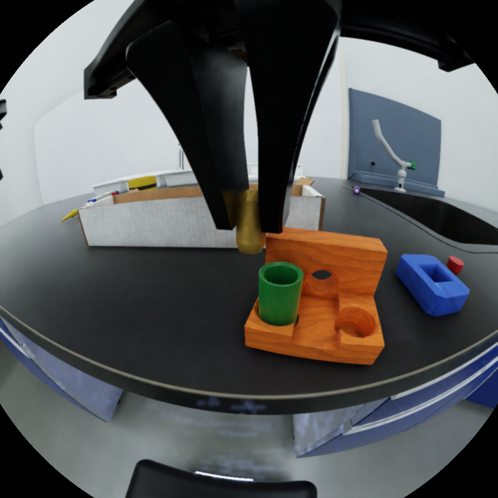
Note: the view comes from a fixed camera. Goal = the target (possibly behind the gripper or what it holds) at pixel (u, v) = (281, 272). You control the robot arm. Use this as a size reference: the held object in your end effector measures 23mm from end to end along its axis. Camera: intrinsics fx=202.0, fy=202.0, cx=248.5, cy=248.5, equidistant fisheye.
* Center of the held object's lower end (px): [250, 251]
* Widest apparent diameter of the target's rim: 38 px
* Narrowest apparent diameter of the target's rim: 21 px
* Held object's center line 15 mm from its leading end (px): [251, 211]
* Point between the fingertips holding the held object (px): [254, 219]
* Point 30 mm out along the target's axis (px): [285, 197]
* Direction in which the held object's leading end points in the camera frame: [-0.03, 0.97, 0.24]
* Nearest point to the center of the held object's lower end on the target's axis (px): [282, 252]

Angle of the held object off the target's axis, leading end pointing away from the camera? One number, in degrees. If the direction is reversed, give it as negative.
-12.6

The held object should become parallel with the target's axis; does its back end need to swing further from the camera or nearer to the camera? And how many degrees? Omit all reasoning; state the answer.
12.6 degrees nearer

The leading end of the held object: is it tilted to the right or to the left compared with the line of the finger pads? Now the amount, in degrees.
0.0 degrees

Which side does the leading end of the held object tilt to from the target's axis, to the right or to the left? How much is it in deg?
2.0 degrees left

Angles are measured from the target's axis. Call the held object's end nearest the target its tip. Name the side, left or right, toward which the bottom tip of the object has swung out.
left

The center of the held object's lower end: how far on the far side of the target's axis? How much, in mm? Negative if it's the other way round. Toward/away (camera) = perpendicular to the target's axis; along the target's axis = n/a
0.3
